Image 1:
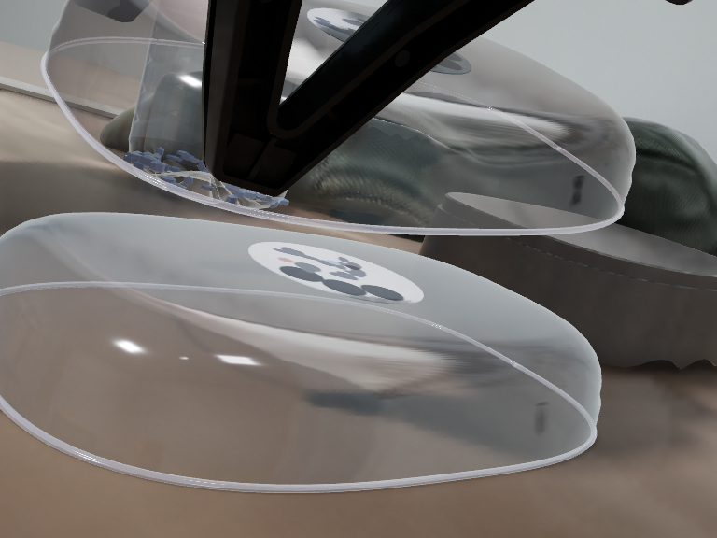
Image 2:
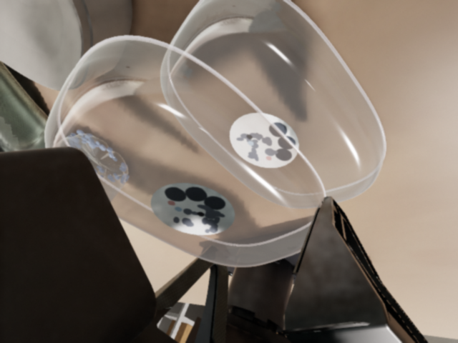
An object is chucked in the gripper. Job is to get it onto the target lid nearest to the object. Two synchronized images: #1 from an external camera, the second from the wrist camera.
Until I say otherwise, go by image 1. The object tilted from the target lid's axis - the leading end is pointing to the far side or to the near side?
far side
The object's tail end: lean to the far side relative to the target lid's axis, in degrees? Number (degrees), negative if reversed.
-15
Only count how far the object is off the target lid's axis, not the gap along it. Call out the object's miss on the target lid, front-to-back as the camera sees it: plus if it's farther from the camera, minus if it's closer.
+24.7 mm
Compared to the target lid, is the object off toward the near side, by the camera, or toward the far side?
Toward the far side, 24.7 mm.
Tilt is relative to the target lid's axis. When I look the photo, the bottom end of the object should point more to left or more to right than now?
right
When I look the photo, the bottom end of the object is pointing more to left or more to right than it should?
left
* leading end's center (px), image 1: (360, 132)
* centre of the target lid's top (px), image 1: (335, 270)
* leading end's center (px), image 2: (202, 176)
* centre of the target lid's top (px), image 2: (262, 143)
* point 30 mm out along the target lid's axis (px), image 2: (245, 185)
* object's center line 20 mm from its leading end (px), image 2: (193, 208)
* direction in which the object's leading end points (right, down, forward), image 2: [0.11, -0.69, 0.71]
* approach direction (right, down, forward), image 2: [0.35, -0.72, 0.61]
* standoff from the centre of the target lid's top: 27.7 mm
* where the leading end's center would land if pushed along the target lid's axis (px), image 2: (221, 142)
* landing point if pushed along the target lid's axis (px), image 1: (329, 245)
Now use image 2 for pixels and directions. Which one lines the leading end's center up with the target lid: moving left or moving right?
right
